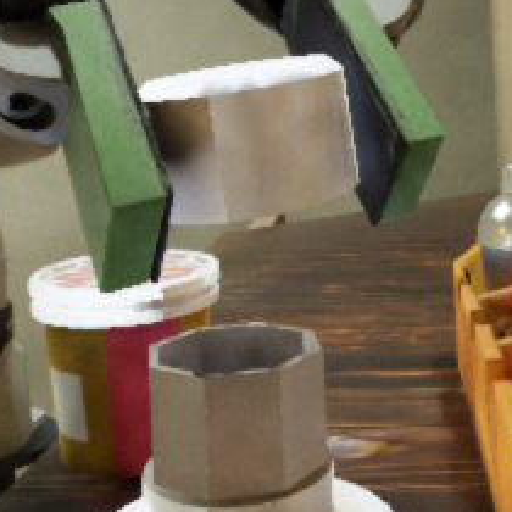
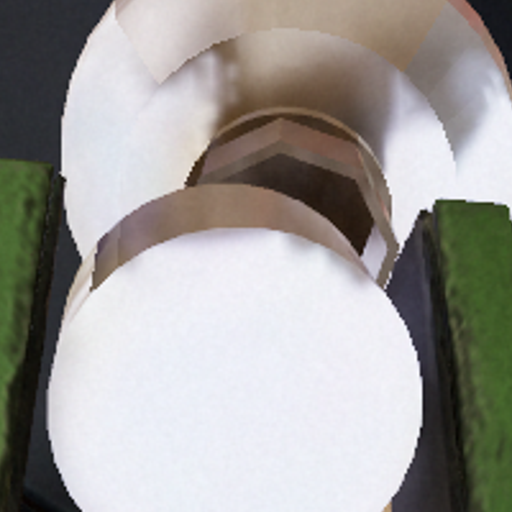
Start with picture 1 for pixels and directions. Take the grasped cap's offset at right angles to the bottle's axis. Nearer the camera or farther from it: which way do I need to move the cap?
Nearer the camera.
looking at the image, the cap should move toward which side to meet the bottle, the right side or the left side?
the left side
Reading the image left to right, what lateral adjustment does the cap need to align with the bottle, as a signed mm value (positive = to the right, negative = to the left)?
-4.4 mm
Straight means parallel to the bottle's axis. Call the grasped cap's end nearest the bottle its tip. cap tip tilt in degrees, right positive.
6
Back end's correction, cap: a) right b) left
a
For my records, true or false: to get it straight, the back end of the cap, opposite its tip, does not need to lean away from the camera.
False
